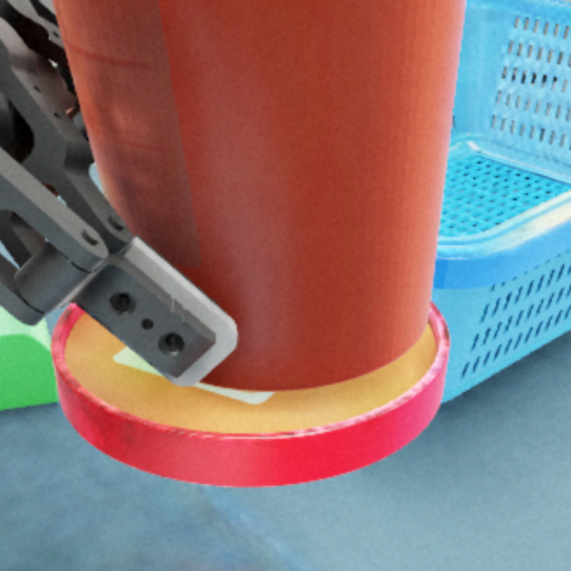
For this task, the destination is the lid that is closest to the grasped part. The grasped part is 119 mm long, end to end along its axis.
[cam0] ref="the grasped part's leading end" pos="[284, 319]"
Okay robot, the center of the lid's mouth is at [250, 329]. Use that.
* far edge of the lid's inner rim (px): [251, 248]
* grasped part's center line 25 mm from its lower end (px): [278, 241]
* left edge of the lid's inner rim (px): [61, 330]
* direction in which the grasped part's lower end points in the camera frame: [0.08, 0.88, 0.47]
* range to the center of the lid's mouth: 37.6 cm
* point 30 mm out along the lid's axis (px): [248, 235]
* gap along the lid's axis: 3 mm
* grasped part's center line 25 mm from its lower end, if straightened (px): [284, 241]

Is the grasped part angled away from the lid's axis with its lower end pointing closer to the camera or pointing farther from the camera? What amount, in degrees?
1° closer

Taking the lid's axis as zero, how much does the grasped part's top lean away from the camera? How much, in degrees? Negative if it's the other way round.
+1

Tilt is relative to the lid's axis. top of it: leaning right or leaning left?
left
